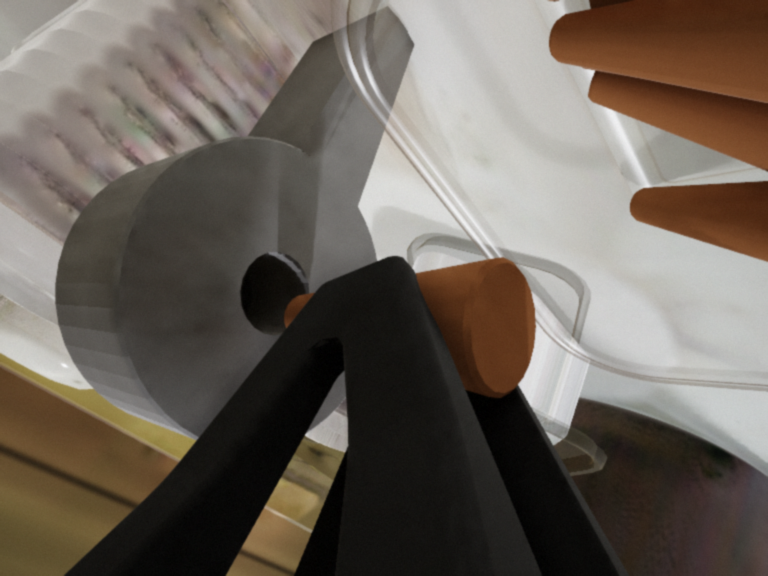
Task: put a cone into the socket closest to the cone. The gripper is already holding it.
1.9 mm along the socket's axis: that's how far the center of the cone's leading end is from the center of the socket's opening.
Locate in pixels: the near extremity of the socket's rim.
(240, 291)

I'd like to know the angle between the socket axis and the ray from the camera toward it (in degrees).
36°

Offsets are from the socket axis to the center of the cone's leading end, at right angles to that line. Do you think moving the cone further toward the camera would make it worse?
No

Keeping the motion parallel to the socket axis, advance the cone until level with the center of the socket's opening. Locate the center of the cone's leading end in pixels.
(291, 316)

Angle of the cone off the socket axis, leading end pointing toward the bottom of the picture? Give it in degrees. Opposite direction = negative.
1

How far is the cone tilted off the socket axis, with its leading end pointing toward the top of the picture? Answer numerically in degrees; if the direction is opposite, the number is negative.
-1

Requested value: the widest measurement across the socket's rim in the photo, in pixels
83 px

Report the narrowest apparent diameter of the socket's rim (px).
68 px

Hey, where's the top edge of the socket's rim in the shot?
(278, 251)

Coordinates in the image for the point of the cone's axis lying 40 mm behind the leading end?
(506, 327)

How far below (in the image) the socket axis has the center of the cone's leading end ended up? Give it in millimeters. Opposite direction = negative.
3.9

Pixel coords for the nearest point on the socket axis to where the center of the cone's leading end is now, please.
(283, 293)

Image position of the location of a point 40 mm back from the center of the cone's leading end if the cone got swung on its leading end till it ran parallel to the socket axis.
(504, 330)

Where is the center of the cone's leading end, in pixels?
(298, 317)

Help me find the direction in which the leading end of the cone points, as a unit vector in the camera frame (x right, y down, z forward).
[-0.75, 0.01, 0.67]

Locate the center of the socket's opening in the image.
(276, 293)
